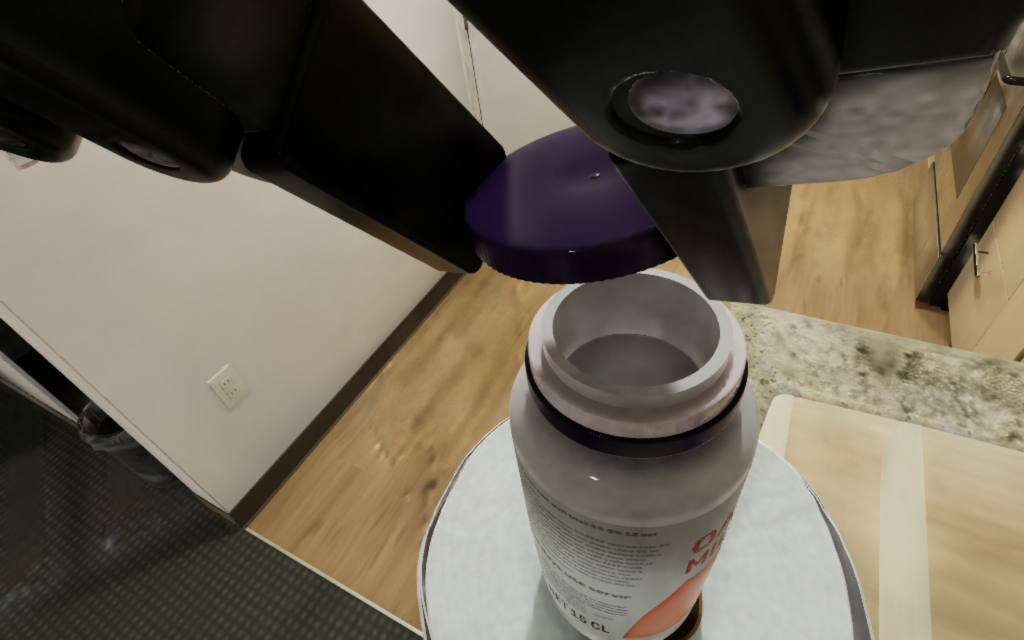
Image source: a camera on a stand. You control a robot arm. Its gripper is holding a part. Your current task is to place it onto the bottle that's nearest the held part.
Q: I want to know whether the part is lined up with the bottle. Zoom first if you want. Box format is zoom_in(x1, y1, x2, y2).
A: zoom_in(370, 80, 810, 520)
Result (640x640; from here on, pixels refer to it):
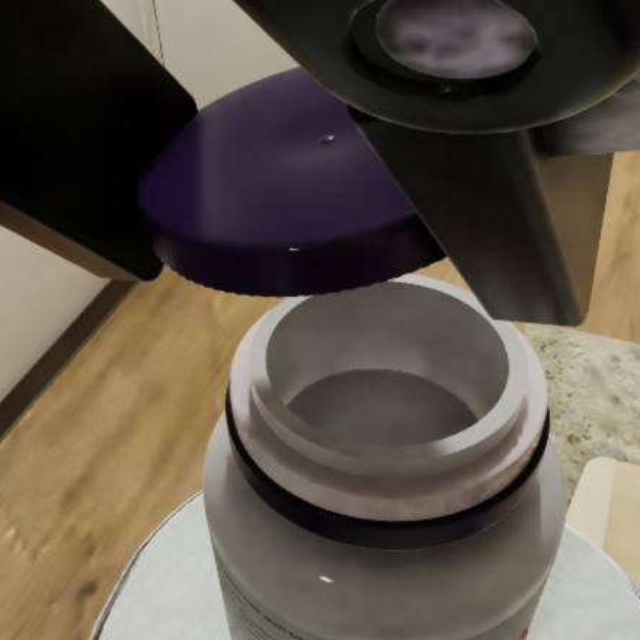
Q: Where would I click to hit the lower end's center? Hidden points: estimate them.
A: x=329, y=178
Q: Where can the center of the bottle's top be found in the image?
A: x=383, y=352
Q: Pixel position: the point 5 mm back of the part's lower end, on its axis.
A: x=320, y=133
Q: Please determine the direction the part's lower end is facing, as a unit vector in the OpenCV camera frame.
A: [0.27, 0.74, 0.62]
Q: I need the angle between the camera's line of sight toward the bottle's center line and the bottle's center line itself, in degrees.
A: 46°
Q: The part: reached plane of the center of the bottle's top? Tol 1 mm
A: No
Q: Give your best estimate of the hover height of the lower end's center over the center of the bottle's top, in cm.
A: 2.32 cm
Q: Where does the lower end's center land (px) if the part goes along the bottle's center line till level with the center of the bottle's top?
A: x=330, y=345
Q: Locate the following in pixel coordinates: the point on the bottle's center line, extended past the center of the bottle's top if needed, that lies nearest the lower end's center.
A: x=394, y=182
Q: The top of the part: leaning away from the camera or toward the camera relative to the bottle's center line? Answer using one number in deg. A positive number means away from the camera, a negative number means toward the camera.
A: 2
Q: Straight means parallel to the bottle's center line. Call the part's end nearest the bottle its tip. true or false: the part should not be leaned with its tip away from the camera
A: false
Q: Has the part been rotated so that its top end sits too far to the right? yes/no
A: no
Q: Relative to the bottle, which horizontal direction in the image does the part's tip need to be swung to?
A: Left
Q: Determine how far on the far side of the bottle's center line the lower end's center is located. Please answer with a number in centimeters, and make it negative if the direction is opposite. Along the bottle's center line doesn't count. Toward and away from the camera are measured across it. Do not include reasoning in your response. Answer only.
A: 0.10
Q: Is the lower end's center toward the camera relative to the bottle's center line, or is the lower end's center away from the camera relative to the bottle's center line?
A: Away
